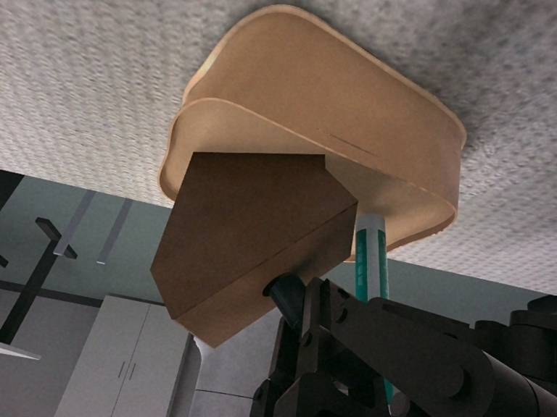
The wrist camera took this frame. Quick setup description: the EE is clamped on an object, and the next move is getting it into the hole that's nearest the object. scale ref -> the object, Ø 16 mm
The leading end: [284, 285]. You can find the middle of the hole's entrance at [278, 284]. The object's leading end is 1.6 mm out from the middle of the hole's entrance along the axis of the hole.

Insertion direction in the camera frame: [-0.54, -0.66, 0.52]
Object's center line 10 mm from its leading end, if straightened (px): [296, 303]
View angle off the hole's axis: 69°

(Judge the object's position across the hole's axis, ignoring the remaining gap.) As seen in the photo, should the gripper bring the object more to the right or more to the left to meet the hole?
It should bring it more to the left.

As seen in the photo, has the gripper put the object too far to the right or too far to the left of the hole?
It has put it too far to the right.
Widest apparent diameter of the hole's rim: 38 px
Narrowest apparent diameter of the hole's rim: 14 px
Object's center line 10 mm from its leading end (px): [295, 302]
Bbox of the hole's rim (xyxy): [262, 271, 293, 296]

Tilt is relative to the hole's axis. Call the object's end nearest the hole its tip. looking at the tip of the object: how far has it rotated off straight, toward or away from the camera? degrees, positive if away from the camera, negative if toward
+6°

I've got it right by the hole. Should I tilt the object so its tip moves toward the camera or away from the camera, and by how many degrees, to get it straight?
Tip toward the camera, 6°
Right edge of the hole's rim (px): [293, 273]
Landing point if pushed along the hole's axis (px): [282, 283]
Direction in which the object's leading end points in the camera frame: [-0.51, -0.61, 0.60]
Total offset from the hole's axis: 2.4 mm
